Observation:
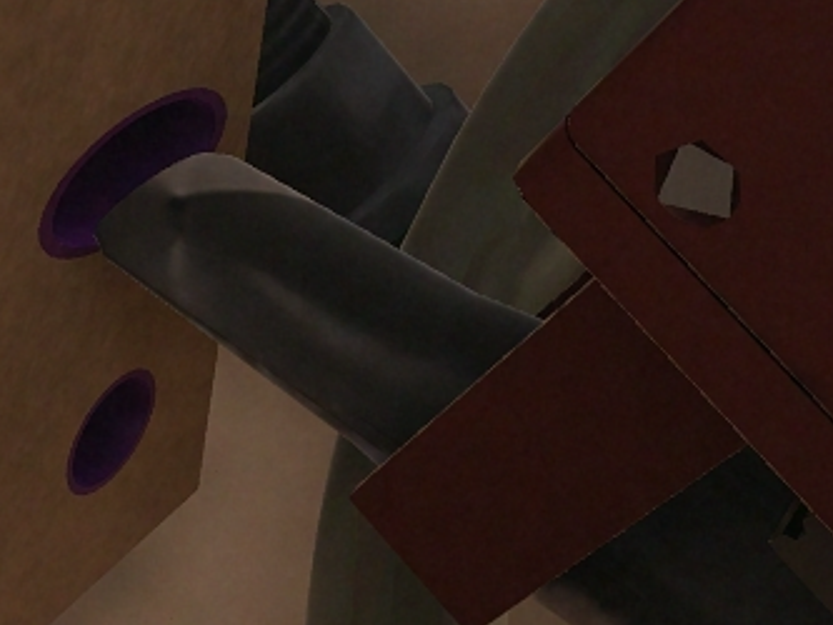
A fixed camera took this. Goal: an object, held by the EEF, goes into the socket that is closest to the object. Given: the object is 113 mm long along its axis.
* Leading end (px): (155, 193)
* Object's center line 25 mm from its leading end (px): (295, 286)
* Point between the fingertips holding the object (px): (500, 467)
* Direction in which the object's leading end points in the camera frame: [-0.81, -0.49, 0.33]
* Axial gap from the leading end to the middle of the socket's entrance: 2.7 mm
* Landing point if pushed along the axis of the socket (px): (140, 186)
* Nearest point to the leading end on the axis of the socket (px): (154, 178)
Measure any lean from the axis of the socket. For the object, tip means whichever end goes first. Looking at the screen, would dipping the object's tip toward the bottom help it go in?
Yes
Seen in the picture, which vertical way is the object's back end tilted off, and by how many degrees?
Down, 6°
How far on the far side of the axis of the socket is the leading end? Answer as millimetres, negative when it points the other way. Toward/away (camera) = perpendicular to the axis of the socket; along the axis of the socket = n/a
2.4
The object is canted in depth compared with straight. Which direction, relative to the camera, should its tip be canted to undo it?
Away from the camera
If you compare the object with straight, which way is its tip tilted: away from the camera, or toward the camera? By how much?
Toward the camera, 5 degrees
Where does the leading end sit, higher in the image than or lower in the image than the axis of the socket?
Lower
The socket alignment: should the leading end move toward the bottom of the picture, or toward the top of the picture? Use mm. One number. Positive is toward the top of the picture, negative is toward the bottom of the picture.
1.8
